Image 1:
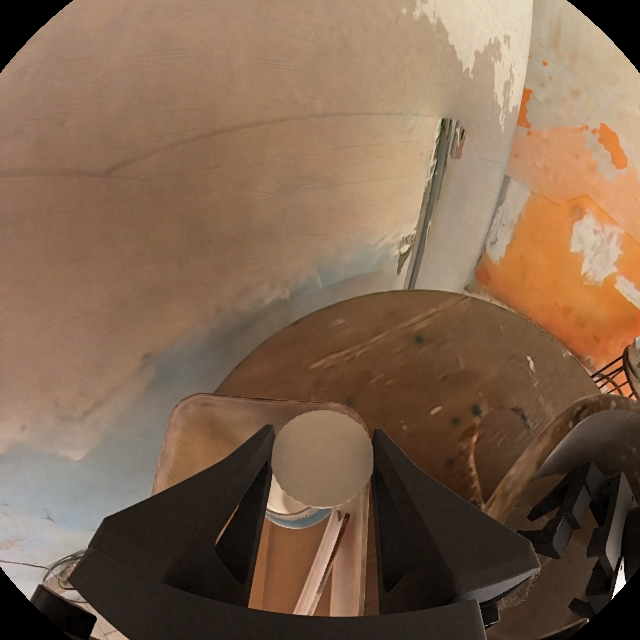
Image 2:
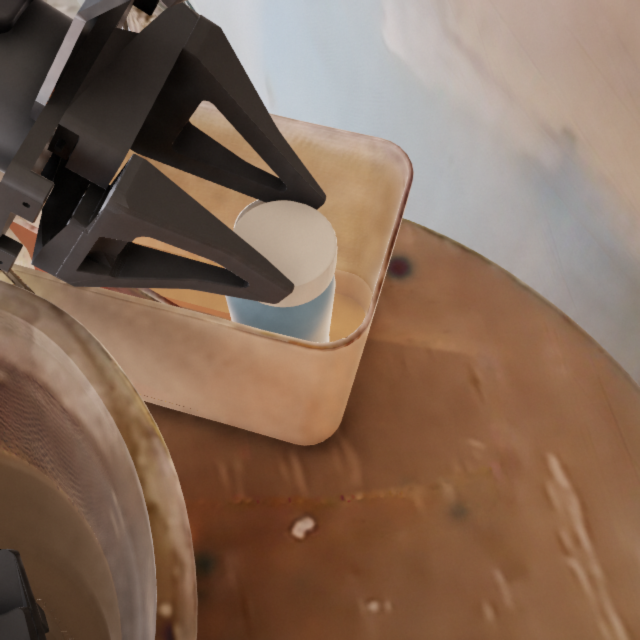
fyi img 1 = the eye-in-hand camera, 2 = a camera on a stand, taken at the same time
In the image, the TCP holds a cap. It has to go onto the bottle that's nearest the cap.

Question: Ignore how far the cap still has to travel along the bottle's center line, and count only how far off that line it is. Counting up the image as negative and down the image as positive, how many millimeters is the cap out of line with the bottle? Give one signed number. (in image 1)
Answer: -7.2 mm

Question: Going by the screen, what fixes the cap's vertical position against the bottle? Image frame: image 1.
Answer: Bring it lower

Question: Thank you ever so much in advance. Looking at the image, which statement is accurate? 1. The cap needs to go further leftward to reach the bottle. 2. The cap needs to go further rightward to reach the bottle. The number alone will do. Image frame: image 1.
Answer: 1

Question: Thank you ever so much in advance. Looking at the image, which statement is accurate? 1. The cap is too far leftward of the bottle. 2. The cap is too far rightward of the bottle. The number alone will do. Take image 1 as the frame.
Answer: 2
